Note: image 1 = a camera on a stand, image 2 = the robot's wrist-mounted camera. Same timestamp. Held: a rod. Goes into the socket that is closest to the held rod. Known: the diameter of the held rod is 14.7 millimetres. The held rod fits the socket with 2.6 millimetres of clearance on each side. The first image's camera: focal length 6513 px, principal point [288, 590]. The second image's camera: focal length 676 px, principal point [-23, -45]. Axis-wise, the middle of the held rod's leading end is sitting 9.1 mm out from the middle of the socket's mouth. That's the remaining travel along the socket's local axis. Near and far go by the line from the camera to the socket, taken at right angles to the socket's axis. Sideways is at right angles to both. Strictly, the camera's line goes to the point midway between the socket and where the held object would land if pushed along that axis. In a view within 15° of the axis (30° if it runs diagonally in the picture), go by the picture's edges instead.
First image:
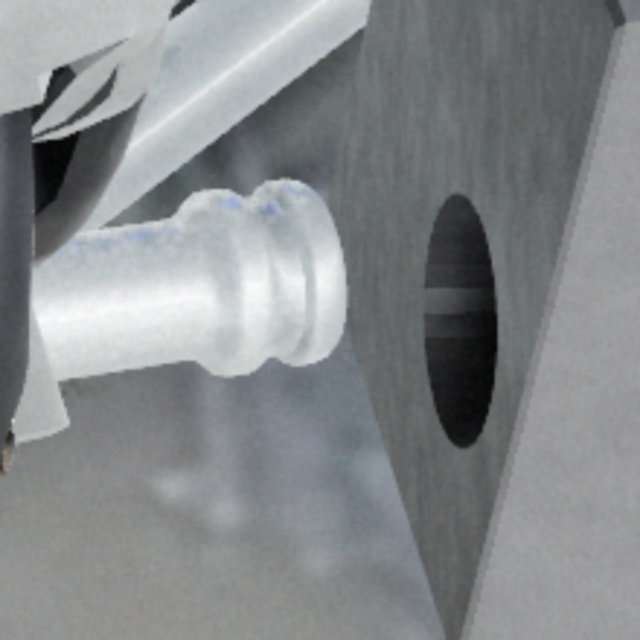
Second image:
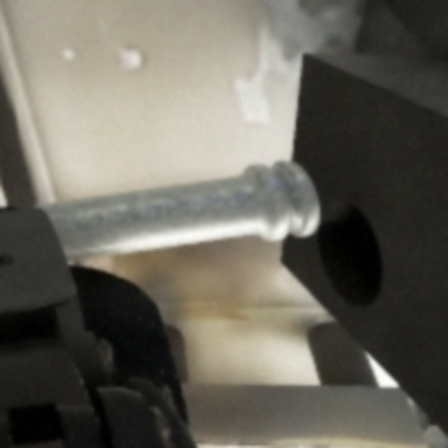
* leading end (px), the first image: [313, 269]
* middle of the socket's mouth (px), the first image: [459, 321]
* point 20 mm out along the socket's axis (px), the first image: [212, 327]
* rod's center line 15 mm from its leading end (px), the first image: [137, 295]
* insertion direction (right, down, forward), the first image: [0.96, -0.04, 0.26]
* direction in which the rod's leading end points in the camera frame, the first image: [0.92, -0.16, 0.36]
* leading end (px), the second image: [301, 196]
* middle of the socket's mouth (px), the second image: [348, 252]
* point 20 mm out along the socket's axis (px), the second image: [253, 252]
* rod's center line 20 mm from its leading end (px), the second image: [206, 210]
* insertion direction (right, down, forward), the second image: [0.99, 0.04, 0.10]
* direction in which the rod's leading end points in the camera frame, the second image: [0.99, -0.12, 0.07]
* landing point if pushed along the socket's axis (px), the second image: [343, 196]
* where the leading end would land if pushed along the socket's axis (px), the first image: [423, 266]
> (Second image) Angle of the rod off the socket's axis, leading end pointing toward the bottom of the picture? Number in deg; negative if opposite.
-8
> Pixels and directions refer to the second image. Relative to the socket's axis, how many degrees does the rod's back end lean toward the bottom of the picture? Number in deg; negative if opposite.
8
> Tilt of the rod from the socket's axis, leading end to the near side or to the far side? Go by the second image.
near side
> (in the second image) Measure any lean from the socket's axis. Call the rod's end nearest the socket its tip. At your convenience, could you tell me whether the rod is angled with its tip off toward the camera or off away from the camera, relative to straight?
Toward
